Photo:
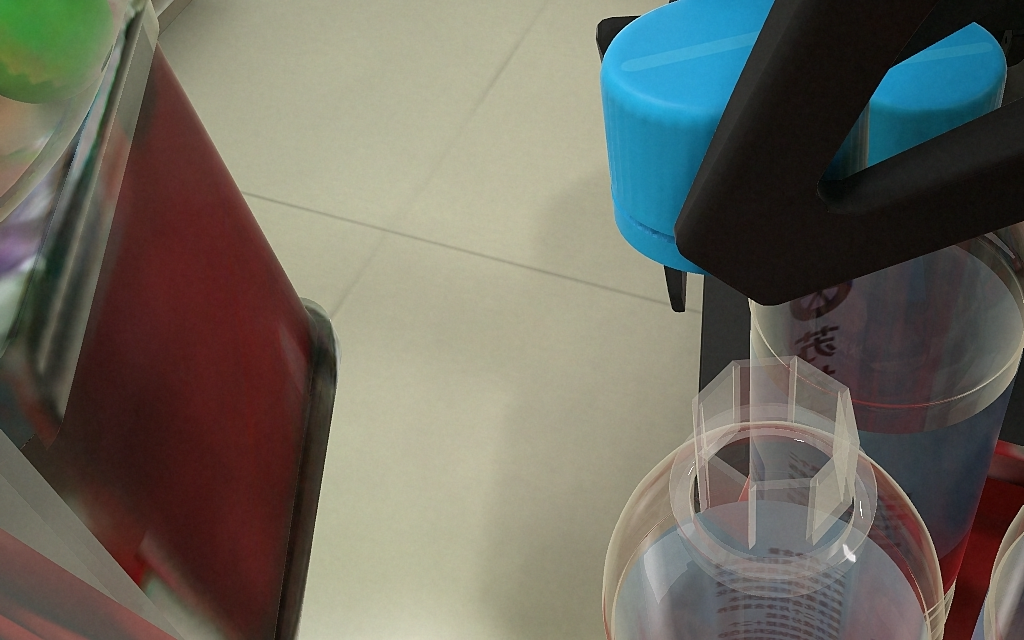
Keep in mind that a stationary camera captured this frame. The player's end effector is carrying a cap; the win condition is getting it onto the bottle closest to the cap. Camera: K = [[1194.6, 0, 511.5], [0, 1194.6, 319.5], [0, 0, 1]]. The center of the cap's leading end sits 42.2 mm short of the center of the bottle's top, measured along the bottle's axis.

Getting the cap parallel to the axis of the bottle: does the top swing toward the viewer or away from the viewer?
Toward
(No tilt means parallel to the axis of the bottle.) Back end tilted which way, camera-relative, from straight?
Away from the camera.
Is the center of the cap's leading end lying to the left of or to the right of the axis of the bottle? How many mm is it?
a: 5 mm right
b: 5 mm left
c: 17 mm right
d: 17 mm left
b
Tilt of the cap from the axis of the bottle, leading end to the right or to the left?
Right
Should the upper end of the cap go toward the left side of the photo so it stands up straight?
No
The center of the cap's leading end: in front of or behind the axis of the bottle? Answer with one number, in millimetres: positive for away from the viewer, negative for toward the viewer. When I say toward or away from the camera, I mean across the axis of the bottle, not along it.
3
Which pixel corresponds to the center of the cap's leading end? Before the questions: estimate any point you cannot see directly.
(737, 198)
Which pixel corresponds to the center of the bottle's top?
(773, 420)
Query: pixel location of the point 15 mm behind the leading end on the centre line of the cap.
(733, 88)
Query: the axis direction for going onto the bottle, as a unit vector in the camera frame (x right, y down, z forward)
[0.15, 0.62, 0.77]
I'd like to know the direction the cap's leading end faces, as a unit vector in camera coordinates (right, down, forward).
[0.15, 0.76, 0.63]
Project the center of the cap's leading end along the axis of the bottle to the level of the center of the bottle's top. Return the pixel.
(739, 401)
